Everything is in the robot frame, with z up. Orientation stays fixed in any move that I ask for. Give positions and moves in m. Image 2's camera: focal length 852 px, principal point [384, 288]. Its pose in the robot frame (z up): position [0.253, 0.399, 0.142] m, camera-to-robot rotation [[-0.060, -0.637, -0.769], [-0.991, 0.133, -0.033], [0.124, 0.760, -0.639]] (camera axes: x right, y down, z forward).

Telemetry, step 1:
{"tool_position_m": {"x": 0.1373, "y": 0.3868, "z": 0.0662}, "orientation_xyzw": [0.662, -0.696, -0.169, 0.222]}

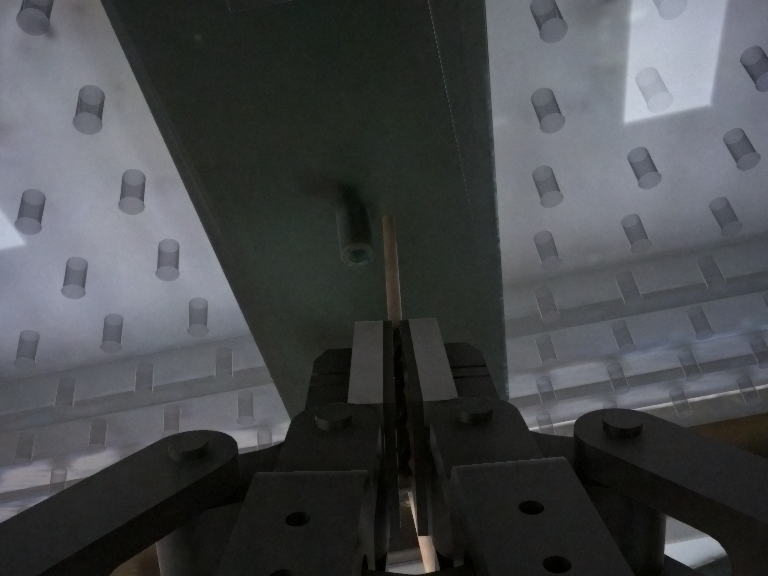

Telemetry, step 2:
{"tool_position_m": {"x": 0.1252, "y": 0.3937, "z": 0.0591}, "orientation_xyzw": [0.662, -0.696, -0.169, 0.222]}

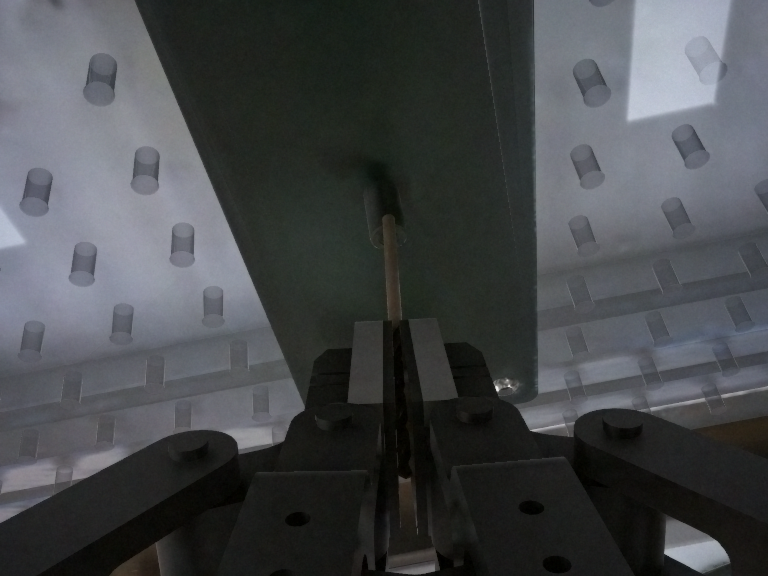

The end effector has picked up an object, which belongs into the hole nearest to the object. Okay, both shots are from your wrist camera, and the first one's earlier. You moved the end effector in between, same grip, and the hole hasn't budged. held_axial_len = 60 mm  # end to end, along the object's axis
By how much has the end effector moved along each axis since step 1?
{"x": -0.0121, "y": 0.0069, "z": -0.0071}

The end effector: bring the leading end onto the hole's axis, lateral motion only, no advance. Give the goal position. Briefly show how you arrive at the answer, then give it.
Now at {"x": 0.1252, "y": 0.3937, "z": 0.0591}
Move by {"x": -0.0091, "y": 0.0000, "z": 0.0000}
x: 0.1252 - 0.0091 = 0.1161
y: 0.3937 + 0.0000 = 0.3937
z: 0.0591 + 0.0000 = 0.0591
=> {"x": 0.1161, "y": 0.3937, "z": 0.0591}

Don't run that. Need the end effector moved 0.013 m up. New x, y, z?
{"x": 0.1252, "y": 0.3937, "z": 0.0721}
